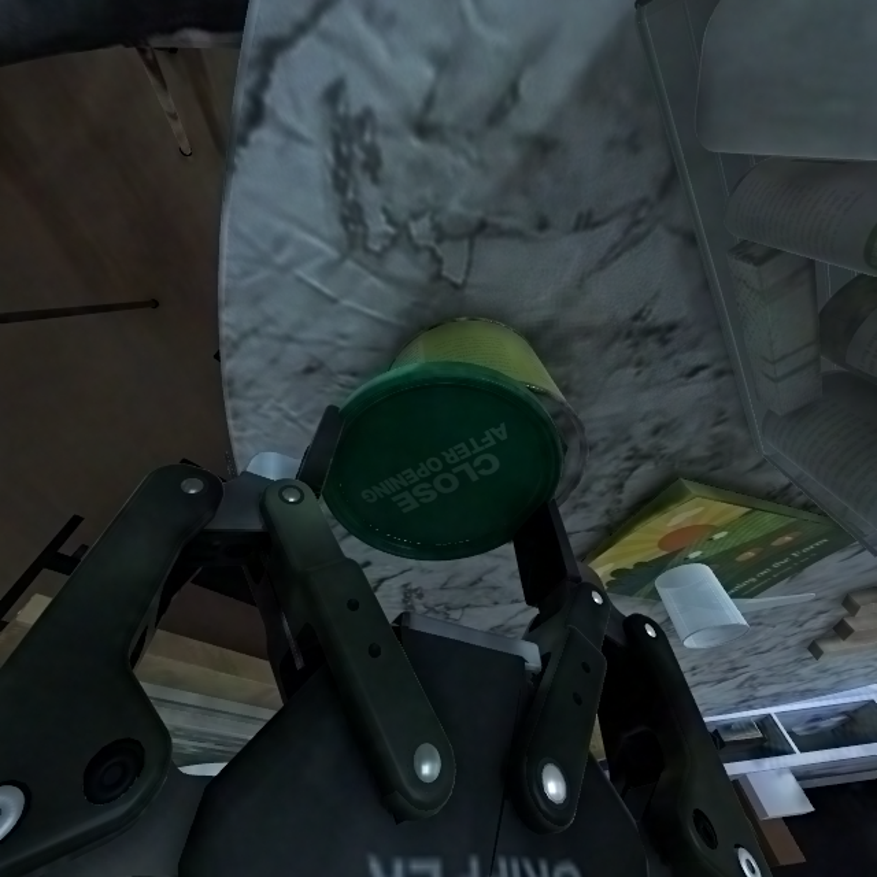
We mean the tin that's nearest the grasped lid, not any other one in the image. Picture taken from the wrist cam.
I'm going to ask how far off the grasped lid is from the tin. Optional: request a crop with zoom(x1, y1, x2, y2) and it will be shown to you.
zoom(240, 140, 750, 650)
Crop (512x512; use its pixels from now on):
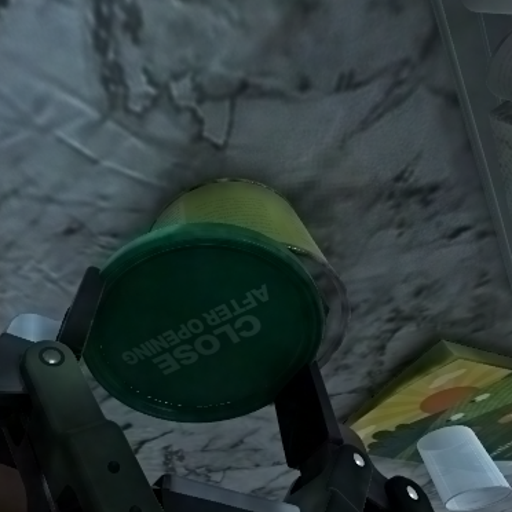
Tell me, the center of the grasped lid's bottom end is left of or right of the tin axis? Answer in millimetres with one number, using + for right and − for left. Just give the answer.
-16.6
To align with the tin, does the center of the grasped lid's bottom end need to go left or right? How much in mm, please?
Right, 16.6 mm
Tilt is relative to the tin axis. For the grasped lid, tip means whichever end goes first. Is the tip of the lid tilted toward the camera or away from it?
away
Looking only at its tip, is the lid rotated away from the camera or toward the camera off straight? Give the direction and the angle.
Away from the camera, 4°
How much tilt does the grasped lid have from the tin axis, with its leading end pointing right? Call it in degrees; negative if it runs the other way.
+2
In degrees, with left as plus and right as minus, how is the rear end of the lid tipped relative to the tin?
+2°
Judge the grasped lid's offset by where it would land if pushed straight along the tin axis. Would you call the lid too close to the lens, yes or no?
Yes
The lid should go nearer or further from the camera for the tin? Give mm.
Further, 13.1 mm.
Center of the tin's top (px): [246, 336]
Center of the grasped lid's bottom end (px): [201, 332]
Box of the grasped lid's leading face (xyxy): [80, 222, 319, 410]
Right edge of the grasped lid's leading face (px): [320, 311]
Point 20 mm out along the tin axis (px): [256, 374]
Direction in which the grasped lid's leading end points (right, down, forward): [-0.04, -0.57, 0.82]
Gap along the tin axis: 6.4 mm
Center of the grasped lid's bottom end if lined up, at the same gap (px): [249, 347]
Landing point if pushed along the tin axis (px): [199, 321]
